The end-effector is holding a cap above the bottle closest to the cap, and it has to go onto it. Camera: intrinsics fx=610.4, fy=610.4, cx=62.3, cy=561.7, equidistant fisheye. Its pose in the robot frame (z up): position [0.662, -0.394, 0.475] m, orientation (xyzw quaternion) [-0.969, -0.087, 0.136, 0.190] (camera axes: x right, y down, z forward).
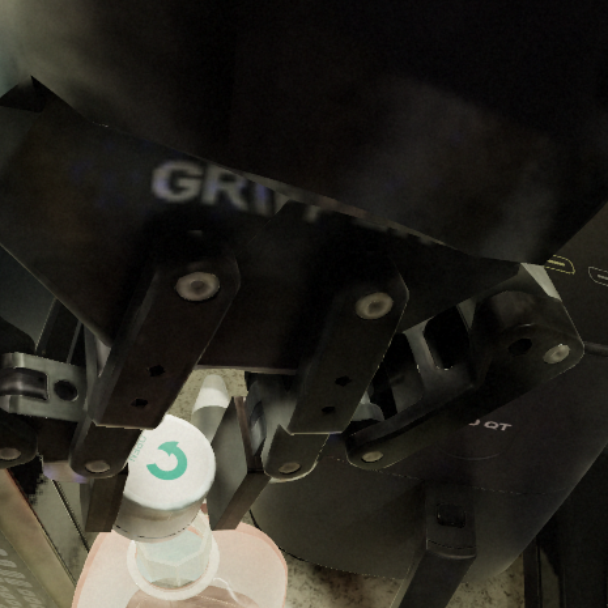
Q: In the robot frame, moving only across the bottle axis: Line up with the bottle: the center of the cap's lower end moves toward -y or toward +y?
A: -y

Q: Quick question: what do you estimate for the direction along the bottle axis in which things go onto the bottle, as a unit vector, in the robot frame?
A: [0.00, 0.00, -1.00]

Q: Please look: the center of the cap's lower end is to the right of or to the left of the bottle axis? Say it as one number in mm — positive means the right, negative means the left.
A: -5.4

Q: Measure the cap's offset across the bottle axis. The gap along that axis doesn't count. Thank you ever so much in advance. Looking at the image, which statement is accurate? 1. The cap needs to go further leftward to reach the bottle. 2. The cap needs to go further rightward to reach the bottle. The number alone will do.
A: 2

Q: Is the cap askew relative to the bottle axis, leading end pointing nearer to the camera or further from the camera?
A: further

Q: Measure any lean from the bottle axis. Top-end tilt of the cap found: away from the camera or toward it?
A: The top end is tilted 7° toward the camera.

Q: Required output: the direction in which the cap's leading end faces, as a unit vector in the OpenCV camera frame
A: [-0.02, 0.32, 0.95]

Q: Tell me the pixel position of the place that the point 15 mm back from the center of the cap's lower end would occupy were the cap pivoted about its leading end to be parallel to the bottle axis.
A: [141, 468]

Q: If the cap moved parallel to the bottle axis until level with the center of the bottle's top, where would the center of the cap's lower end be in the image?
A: [154, 526]

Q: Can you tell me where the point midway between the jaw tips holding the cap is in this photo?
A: [157, 499]

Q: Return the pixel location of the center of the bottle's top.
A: [172, 530]

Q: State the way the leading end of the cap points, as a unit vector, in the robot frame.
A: [-0.27, 0.03, -0.96]

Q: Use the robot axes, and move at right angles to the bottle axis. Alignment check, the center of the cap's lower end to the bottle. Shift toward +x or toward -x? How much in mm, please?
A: 6.0 mm +x

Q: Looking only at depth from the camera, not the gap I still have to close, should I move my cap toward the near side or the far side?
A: Toward the near side.

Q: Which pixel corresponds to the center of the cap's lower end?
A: [147, 495]

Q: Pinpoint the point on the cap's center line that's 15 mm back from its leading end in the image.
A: [155, 472]
